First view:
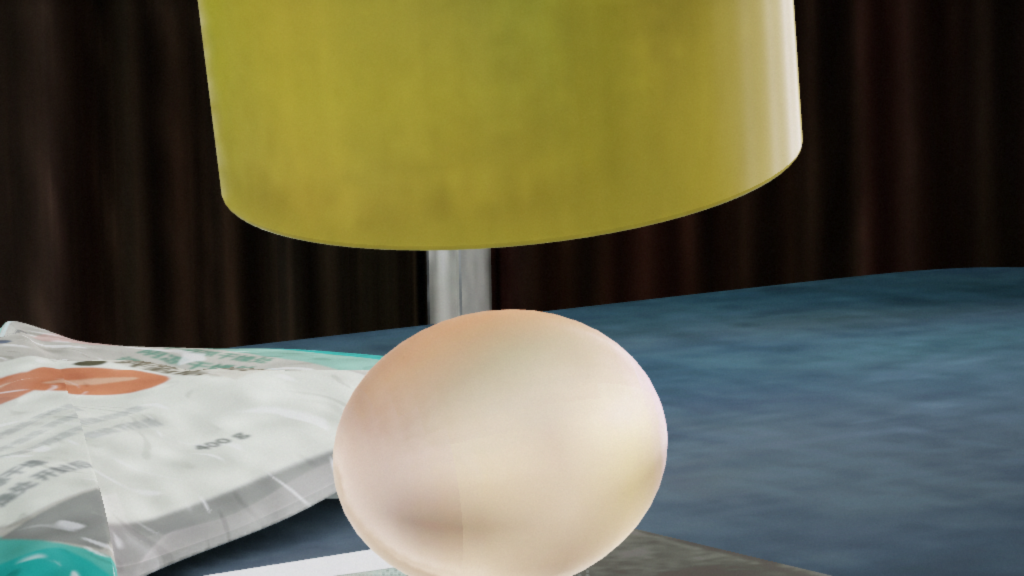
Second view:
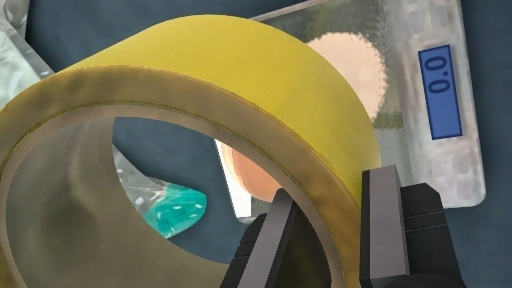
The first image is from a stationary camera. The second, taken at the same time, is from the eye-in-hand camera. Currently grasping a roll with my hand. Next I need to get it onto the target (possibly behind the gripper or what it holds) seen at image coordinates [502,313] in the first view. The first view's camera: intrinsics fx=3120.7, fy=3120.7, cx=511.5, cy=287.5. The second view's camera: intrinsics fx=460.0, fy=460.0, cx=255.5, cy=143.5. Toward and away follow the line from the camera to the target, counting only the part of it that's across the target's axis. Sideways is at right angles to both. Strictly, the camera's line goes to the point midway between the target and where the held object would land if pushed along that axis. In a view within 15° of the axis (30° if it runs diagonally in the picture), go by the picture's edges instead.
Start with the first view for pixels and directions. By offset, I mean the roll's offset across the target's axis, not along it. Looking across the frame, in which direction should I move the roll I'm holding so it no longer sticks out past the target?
To the left.

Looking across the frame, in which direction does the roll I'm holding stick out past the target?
To the right.

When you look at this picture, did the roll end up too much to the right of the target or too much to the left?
right

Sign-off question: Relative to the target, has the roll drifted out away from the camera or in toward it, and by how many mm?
Out away from the camera, 2 mm

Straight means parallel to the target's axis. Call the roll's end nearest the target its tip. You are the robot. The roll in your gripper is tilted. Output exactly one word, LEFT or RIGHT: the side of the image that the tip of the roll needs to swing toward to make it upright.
LEFT

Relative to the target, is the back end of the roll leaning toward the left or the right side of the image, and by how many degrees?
Toward the left side, 3 degrees

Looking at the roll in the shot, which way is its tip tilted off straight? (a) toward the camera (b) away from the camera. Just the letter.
b

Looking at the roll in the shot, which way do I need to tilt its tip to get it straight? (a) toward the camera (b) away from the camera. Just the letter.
a

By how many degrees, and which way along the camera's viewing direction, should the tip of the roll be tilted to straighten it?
11° toward the camera
